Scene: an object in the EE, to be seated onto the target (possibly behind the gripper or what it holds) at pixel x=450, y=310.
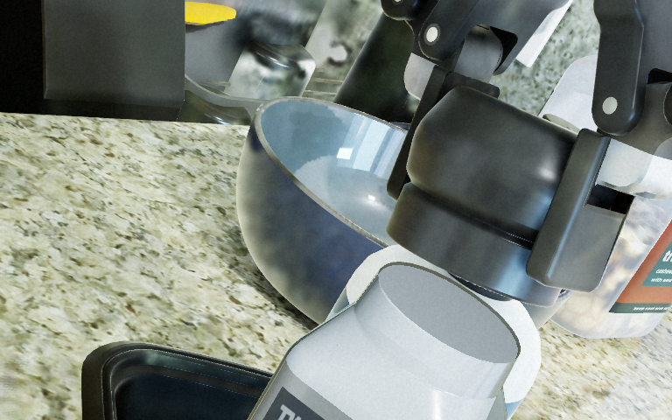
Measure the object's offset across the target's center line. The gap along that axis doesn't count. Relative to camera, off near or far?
Far
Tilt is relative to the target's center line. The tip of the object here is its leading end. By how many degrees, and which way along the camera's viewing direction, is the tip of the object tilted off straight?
12° toward the camera
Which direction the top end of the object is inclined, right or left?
It is inclined to the left.
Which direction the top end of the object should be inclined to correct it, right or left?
It should be inclined to the right.
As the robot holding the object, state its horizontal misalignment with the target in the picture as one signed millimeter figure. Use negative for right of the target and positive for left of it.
+1.9 mm
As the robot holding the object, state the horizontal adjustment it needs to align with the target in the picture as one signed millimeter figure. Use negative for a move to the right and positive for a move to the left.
-1.9 mm
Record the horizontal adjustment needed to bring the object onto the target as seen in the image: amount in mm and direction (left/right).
1.9 mm right
